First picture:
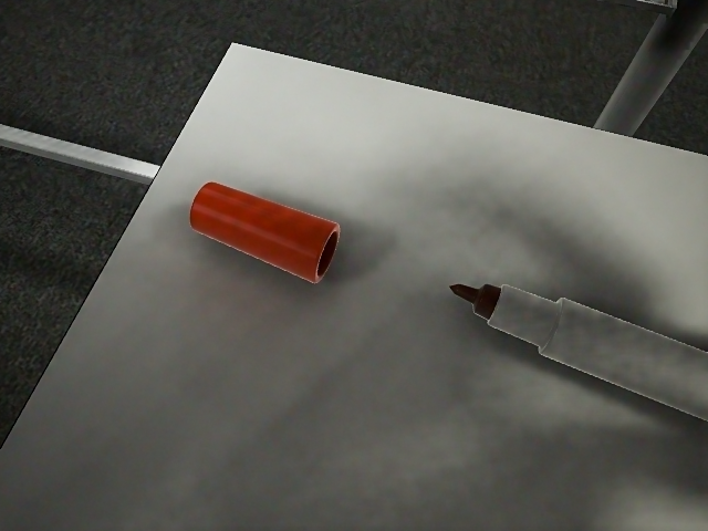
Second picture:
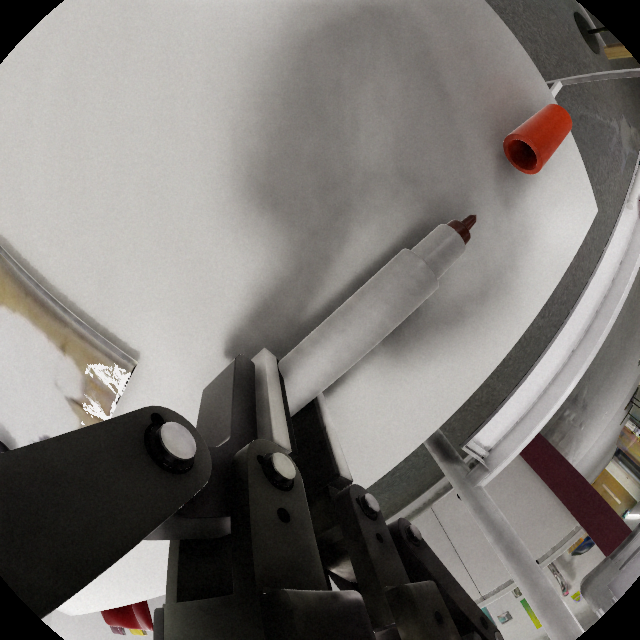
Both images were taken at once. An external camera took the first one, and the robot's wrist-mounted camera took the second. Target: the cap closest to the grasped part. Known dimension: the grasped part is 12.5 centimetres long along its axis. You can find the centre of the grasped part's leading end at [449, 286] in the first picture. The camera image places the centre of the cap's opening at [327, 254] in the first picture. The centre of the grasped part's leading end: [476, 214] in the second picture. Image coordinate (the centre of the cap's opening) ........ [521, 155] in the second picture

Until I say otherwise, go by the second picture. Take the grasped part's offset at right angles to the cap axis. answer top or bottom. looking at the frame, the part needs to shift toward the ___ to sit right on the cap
top

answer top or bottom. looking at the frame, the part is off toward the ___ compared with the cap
bottom
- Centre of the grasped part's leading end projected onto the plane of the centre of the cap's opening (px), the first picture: [334, 242]

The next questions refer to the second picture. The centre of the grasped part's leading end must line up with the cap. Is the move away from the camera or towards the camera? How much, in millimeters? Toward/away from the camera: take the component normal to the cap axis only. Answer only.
3.1 mm towards
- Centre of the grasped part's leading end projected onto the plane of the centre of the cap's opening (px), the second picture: [524, 165]
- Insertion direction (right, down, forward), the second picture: [0.73, -0.67, -0.12]
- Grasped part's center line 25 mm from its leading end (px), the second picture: [423, 265]
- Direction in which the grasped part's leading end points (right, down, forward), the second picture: [0.73, -0.67, -0.12]
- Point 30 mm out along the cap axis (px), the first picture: [438, 296]
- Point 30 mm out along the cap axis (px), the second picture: [475, 200]
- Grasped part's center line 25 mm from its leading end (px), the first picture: [545, 323]
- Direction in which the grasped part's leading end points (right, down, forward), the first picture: [-0.92, -0.36, 0.16]

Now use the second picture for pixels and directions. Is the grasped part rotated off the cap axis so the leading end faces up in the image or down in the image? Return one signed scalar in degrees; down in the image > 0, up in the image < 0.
0
